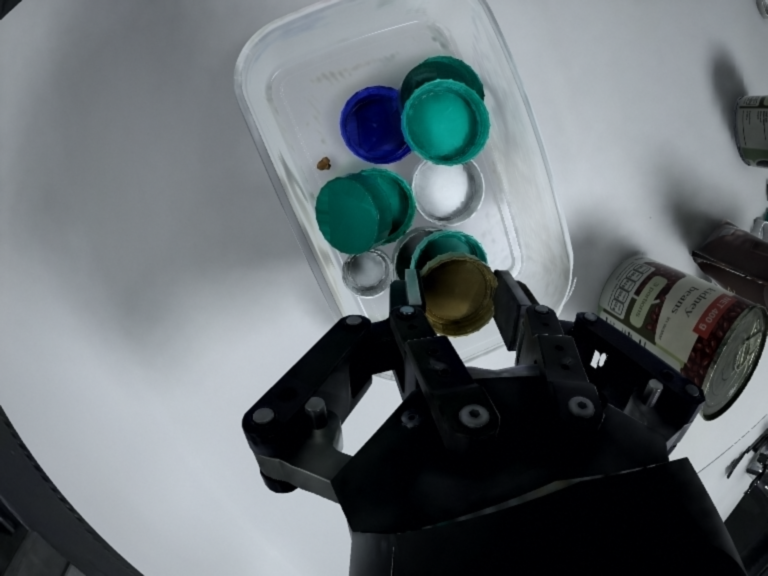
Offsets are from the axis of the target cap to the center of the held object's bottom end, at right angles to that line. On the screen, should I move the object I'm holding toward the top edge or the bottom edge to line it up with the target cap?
top
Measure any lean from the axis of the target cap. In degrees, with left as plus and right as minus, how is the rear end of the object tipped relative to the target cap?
+7°
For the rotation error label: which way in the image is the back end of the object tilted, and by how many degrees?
Left, 7°
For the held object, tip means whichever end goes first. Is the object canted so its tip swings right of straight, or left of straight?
Right
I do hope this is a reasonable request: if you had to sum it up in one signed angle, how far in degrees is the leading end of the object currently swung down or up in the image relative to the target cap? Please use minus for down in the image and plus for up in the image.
+3°
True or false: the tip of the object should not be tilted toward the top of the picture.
True
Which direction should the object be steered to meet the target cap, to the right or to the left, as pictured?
It should be steered to the right.
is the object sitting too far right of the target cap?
no
